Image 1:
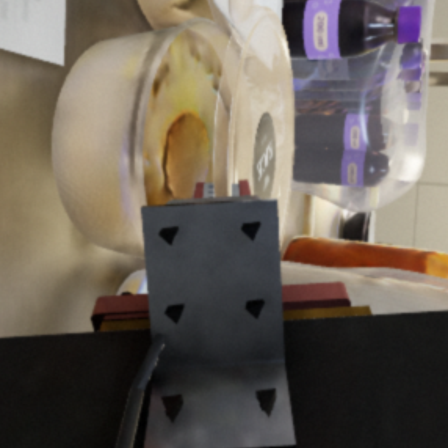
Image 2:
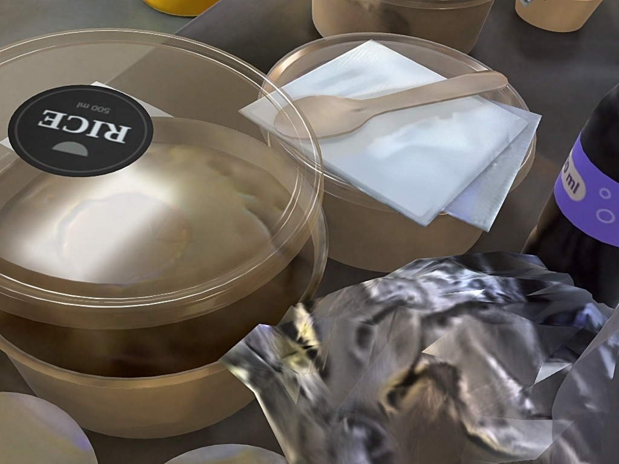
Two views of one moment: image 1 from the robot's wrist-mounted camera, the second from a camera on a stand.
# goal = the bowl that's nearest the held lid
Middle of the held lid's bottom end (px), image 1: (259, 152)
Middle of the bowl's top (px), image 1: (210, 150)
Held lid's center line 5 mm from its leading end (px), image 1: (268, 153)
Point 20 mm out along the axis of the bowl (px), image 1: (243, 151)
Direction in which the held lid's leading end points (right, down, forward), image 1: [-0.96, -0.06, 0.26]
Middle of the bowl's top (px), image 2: (150, 225)
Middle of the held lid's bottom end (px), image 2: (125, 156)
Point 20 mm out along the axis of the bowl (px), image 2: (145, 188)
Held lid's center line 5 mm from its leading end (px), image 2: (125, 146)
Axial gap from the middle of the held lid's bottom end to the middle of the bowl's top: 32.4 mm
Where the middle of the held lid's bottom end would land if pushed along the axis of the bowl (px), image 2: (134, 216)
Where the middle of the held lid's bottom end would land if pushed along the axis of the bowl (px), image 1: (204, 150)
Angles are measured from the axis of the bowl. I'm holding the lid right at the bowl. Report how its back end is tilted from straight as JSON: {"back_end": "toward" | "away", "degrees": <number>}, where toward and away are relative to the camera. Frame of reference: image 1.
{"back_end": "away", "degrees": 5}
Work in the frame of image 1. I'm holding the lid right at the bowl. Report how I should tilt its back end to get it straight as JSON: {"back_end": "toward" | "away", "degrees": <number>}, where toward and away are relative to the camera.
{"back_end": "toward", "degrees": 5}
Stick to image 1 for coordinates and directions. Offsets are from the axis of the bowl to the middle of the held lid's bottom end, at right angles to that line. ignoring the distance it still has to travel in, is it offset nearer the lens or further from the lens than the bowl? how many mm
nearer the lens, 8.0 mm
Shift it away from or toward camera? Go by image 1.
Away
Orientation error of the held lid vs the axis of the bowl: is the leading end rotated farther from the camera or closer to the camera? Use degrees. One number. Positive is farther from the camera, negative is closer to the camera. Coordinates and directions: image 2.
+3
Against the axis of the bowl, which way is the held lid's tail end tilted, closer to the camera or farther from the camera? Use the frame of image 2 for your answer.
Closer
